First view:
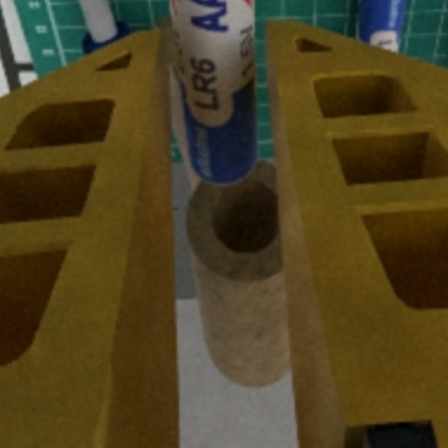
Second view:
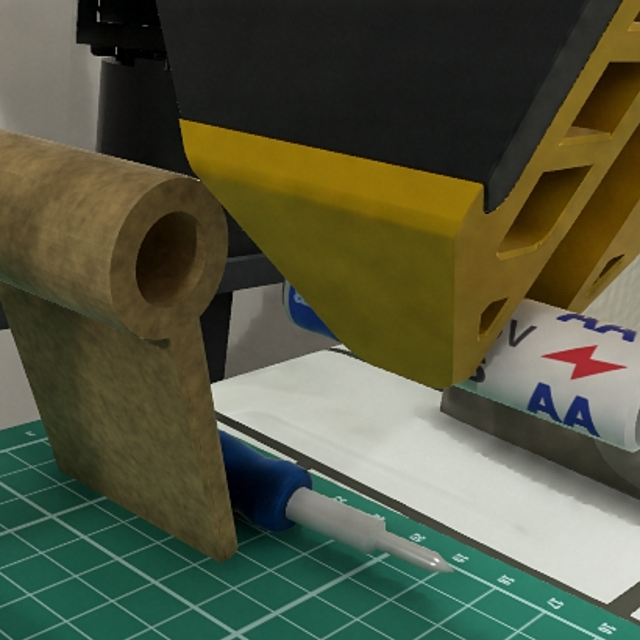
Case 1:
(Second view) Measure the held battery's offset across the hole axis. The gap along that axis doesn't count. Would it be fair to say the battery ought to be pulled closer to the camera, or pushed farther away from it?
pulled
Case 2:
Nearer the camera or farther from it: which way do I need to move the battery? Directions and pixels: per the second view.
Nearer the camera.
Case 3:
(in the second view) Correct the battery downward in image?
Yes
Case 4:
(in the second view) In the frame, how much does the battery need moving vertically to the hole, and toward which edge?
3.2 mm, toward the bottom edge
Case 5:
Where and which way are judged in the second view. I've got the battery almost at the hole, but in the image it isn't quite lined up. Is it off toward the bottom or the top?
top
